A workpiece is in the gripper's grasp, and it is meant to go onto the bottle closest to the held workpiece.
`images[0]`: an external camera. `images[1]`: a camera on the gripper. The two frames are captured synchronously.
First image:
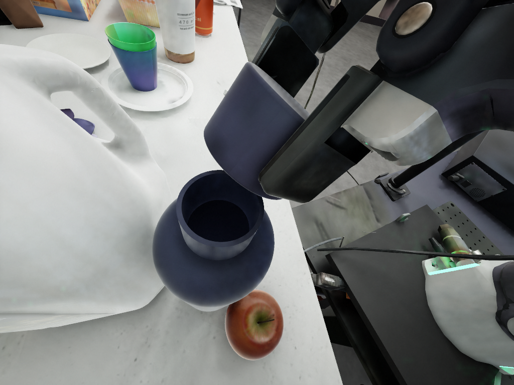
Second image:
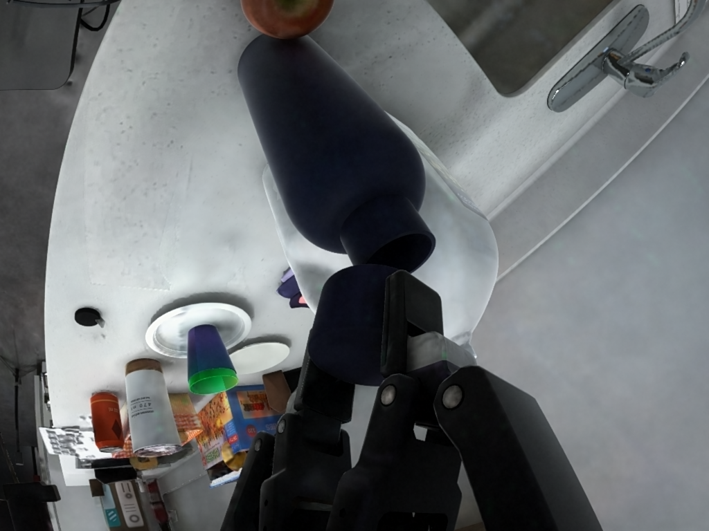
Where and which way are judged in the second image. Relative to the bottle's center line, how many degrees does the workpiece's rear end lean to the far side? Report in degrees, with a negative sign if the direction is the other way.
-22.2
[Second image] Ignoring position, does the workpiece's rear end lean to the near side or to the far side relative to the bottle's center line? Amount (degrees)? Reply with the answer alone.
near side, 22.2°
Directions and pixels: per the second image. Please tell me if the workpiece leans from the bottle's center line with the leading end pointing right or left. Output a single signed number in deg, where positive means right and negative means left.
23.9
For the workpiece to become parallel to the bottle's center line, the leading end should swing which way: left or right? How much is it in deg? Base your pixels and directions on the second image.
left, 23.9°
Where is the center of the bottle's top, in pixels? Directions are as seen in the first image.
[222, 204]
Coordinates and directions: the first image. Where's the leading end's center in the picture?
[249, 160]
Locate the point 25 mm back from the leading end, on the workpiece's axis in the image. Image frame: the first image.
[291, 110]
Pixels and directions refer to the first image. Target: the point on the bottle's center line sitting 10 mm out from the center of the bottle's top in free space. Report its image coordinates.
[224, 192]
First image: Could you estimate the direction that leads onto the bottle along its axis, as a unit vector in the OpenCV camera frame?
[-0.21, 0.52, 0.83]
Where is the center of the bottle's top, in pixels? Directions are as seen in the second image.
[398, 260]
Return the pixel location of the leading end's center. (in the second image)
[374, 301]
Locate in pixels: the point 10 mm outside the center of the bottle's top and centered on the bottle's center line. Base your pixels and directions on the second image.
[409, 278]
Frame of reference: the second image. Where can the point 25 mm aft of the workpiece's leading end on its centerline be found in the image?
[367, 355]
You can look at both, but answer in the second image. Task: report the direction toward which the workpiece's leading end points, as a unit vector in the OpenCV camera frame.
[0.13, -0.70, 0.70]
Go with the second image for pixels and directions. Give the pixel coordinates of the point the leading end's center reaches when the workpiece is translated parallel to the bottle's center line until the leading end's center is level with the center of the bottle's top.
[361, 274]
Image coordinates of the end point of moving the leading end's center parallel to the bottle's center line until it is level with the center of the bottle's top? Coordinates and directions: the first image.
[244, 179]
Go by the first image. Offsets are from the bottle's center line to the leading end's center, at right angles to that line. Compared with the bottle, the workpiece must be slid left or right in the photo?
Left
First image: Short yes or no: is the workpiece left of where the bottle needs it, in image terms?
No
